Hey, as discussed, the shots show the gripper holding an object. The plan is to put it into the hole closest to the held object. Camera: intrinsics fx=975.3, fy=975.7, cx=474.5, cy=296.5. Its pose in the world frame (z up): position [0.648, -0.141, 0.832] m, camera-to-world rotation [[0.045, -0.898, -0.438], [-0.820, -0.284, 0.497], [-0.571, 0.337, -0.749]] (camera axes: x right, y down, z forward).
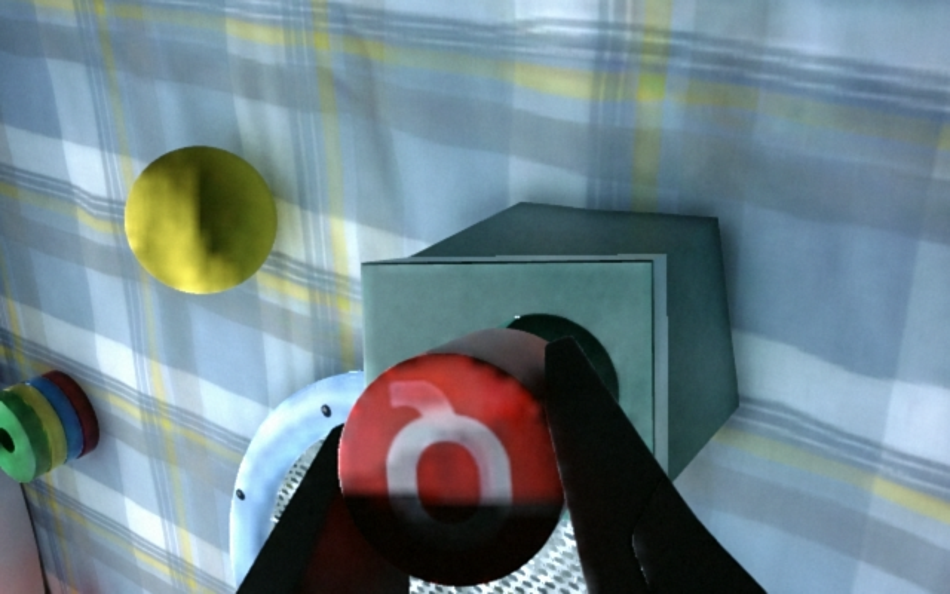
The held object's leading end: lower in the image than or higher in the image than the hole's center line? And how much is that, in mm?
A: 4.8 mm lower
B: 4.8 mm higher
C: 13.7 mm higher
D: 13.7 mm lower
B

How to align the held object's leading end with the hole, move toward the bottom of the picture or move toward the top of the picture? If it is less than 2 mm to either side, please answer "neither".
Down

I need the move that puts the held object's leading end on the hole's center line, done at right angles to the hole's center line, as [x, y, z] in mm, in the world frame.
[-5.4, 4.4, 3.3]

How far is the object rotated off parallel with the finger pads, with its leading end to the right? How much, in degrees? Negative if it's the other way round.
0

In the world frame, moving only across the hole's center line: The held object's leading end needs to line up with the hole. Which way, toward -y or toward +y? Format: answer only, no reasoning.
+y

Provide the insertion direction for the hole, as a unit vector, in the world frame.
[-0.34, 0.27, -0.90]
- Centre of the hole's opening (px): (540, 391)
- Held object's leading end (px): (503, 424)
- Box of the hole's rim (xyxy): [466, 313, 619, 468]
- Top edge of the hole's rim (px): (541, 313)
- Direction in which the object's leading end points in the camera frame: [0.27, -0.08, 0.96]
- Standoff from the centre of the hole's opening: 55.4 mm
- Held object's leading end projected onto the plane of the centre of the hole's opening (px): (569, 369)
